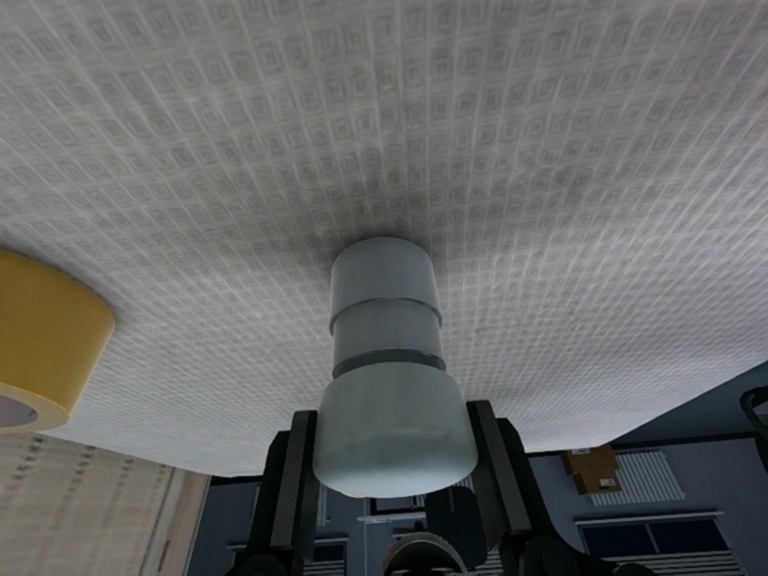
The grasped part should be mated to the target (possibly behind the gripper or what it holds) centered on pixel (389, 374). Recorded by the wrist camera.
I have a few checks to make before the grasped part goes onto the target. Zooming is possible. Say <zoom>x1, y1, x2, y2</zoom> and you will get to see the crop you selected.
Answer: <zoom>260, 330, 500, 570</zoom>
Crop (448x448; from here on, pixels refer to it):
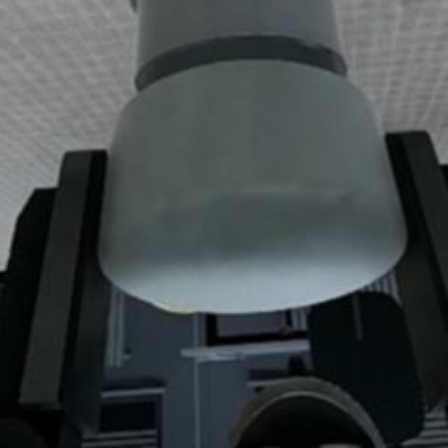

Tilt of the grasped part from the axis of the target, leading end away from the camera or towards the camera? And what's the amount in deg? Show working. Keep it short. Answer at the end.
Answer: If it were straight, the grasped part would be seen about 73° from end-on
It's seen about 61° from end-on
Its rear end leans 73 - 61 = 12° towards the camera, so its leading end points away from the camera
Final answer: Away, 12°

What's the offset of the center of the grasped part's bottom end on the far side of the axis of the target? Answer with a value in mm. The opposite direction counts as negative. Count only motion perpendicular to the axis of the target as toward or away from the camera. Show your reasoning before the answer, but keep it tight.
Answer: Leading end at [245, 139], target at [241, 82]
Gap along the axis ≈ 13.4 mm
Pushed straight on, it lands at [240, 74]
Its miss has a component of 8.6 px towards the camera
Scale that way ≈ 1.87 px/mm
Offset = 8.6 / 1.87 = 4.6 mm
Final answer: -4.6

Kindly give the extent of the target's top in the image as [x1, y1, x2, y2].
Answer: [134, 35, 347, 119]

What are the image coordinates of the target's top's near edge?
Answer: [238, 35]

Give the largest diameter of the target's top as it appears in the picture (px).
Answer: 213 px

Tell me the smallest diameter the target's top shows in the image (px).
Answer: 82 px

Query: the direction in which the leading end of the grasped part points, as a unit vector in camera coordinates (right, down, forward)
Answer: [-0.05, -0.66, 0.75]

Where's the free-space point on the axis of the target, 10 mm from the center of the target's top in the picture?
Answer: [244, 129]

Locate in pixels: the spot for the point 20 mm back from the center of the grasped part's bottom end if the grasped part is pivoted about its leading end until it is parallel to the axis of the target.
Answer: [253, 255]

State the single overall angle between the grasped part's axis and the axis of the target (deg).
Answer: 12°
